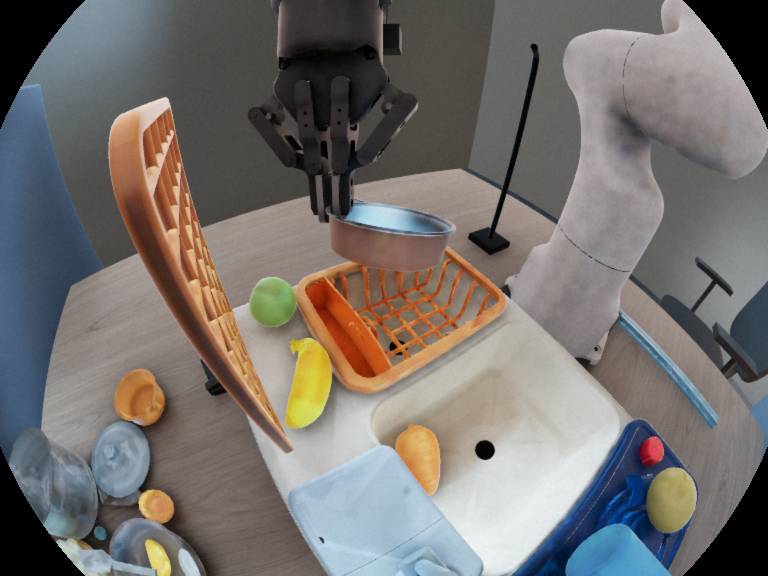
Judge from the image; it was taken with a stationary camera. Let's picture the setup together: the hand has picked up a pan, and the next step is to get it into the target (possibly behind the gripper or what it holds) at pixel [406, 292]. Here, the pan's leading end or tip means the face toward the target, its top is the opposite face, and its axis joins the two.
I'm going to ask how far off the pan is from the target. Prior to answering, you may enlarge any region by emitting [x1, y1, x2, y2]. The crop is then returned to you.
[240, 80, 630, 470]
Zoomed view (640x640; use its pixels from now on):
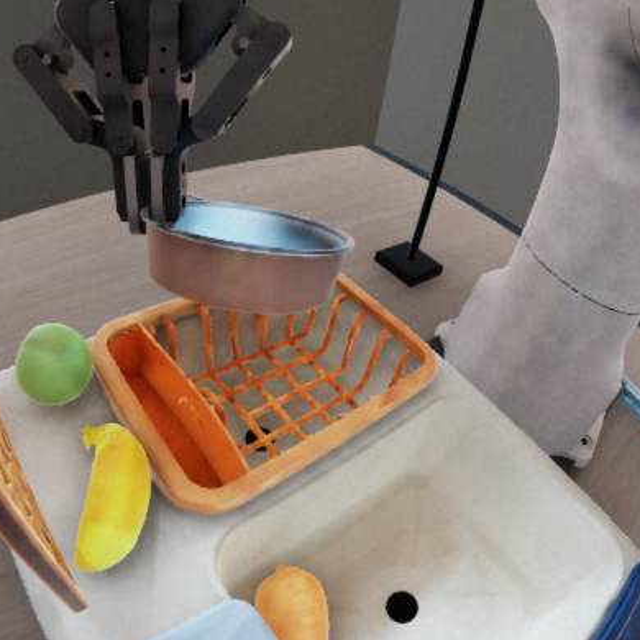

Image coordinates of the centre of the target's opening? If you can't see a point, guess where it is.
(273, 349)

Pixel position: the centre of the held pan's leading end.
(239, 281)

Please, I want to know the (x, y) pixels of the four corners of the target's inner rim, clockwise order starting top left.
(98, 335), (315, 260), (437, 361), (200, 498)

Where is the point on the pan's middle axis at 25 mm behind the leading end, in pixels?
(246, 230)

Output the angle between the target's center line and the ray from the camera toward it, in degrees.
46°

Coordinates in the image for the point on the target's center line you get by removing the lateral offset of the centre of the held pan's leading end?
(280, 303)

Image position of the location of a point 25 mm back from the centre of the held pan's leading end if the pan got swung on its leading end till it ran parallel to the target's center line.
(242, 236)

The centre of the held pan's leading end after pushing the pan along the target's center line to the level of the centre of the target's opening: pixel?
(235, 326)

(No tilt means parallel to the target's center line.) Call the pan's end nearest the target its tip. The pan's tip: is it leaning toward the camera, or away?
toward

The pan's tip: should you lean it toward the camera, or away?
away

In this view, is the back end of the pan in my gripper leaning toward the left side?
No

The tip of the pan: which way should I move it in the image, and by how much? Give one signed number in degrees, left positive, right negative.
-3°

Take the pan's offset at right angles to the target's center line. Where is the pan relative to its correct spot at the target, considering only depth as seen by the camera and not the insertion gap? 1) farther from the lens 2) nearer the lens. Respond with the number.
1

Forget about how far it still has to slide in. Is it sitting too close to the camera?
No
